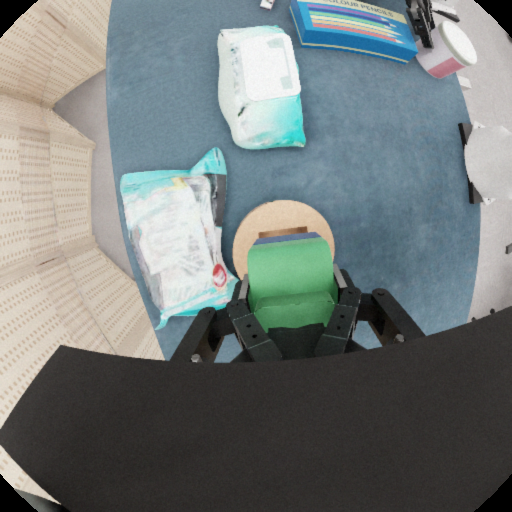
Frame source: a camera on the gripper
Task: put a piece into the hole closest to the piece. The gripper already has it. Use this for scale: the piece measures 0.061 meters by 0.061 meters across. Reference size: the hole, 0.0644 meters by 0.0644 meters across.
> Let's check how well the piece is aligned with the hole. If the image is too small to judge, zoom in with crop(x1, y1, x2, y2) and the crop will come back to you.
crop(230, 180, 390, 340)
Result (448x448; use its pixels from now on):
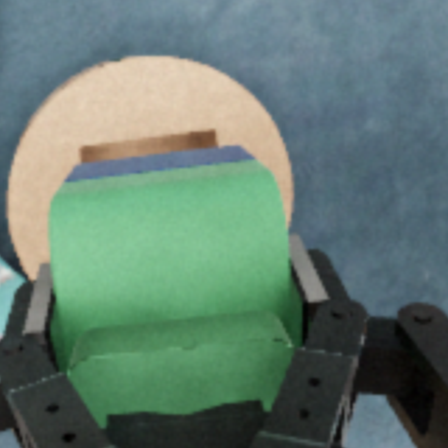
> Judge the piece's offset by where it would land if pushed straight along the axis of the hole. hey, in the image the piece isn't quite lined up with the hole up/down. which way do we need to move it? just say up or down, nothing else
down
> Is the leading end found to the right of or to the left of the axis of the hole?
left
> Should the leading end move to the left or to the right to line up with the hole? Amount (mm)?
right, 7.3 mm
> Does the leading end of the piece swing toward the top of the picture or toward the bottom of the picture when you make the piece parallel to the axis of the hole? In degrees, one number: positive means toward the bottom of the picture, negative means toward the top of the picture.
-1.3
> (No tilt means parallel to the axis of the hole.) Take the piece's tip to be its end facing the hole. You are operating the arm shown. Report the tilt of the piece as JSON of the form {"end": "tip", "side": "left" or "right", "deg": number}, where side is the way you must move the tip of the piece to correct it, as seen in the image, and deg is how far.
{"end": "tip", "side": "left", "deg": 9.4}
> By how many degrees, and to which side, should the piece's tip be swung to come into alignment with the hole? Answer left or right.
9.4 degrees, left
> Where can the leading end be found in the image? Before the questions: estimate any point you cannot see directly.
(167, 235)
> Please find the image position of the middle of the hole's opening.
(155, 205)
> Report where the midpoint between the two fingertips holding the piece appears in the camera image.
(172, 279)
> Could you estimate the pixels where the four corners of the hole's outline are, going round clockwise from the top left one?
(78, 146), (216, 128), (226, 259), (95, 279)
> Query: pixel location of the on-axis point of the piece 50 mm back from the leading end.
(172, 278)
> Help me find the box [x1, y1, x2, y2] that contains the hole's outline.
[78, 128, 226, 279]
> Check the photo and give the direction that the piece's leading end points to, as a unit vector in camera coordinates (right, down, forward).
[0.11, -0.22, 0.97]
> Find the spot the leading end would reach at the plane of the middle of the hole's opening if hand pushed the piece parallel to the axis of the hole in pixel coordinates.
(140, 196)
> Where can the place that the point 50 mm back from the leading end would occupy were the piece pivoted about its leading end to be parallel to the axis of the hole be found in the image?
(199, 281)
